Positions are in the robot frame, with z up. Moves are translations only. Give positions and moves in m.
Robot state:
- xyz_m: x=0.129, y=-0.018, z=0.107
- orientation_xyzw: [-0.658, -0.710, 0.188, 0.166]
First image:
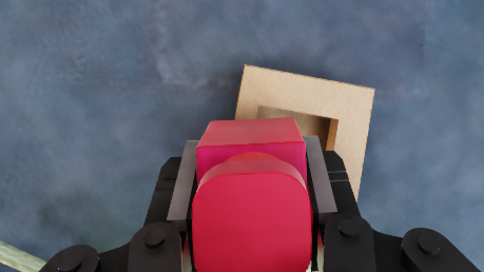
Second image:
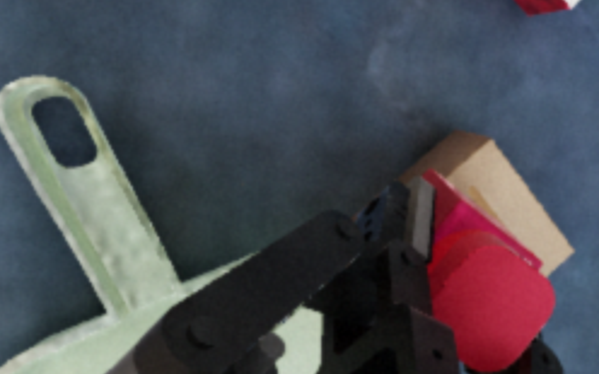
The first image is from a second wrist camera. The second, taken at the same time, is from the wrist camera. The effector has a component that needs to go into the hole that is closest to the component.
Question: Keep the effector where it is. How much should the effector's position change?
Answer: x=0.000, y=0.000, z=0.000
